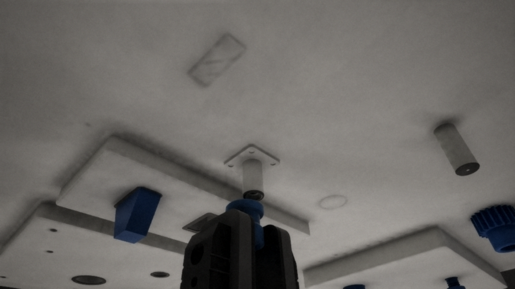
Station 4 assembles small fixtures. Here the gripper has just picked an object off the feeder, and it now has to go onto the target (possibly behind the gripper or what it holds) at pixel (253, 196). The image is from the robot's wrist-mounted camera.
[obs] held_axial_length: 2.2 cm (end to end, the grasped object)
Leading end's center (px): (244, 207)
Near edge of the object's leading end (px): (244, 198)
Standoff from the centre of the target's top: 3.7 mm

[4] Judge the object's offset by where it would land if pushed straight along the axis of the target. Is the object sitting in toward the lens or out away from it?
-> out

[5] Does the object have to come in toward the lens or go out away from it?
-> in

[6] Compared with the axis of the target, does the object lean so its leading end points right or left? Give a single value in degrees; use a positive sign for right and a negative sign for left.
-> 0

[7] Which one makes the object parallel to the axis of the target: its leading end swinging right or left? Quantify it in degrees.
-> 0°
